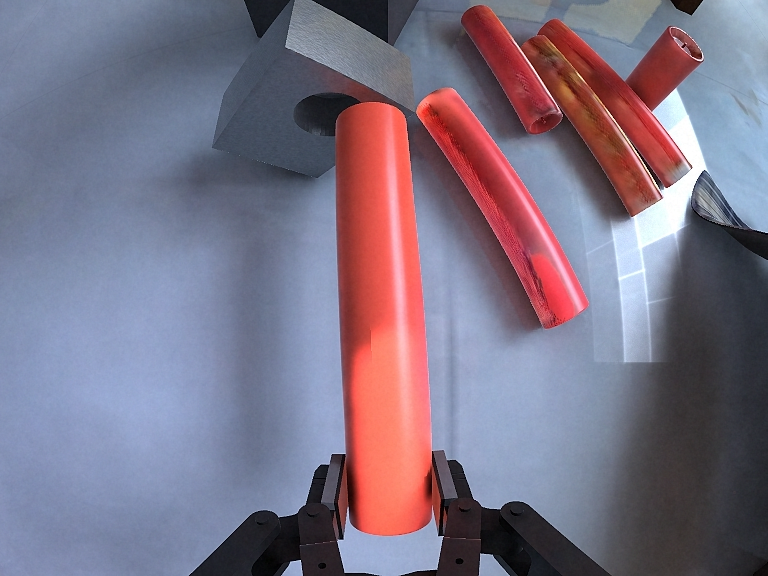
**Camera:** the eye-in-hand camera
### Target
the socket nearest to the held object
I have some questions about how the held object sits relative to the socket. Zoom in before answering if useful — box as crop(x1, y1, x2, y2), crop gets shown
crop(150, 0, 600, 450)
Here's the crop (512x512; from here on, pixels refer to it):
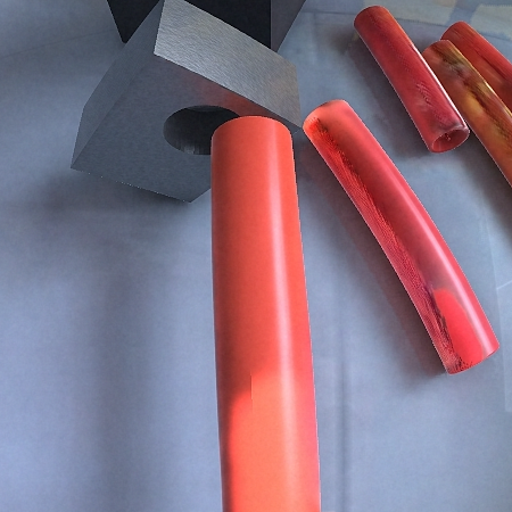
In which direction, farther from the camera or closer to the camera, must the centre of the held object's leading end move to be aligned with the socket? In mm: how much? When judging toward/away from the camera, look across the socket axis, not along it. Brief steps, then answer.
Leading end at (251, 139), socket at (204, 131)
Gap along the axis ≈ 12.3 mm
Pushed straight in, it lands at (251, 120)
Its miss has a component of 11.2 px closer to the camera
Scale that way ≈ 1.2 px/mm
Offset = 11.2 / 1.2 = 9.3 mm
Final answer: 9.3 mm farther
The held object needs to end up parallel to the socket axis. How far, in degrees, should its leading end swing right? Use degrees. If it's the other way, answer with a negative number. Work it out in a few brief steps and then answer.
Leading end at (251, 139)
50 mm back along its center line: (254, 232)
If it were straight, that would be at (253, 233)
The difference has a component of 1.2 px right
At about 2.33 px/mm, that's 1.2 / 2.33 = 0.5 mm
Its tail end leans asin(0.5 / 50) = 1° that way, so its leading end points left
Final answer: 1
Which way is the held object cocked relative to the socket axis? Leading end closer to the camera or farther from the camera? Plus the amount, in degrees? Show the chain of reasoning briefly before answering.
If it were straight, the held object would be seen about 53° from end-on
It's seen about 53° from end-on
Its tail end leans 53 - 53 = 0°
Final answer: 0°
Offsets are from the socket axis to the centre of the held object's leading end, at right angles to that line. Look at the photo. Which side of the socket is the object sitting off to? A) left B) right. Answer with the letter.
B
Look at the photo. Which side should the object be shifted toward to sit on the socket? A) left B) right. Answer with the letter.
A
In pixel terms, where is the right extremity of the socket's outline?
(247, 131)
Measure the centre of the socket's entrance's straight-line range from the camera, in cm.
22.0 cm
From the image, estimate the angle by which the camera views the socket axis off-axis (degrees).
52
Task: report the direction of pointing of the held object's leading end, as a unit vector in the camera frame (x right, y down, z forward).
[-0.04, -0.98, 0.19]
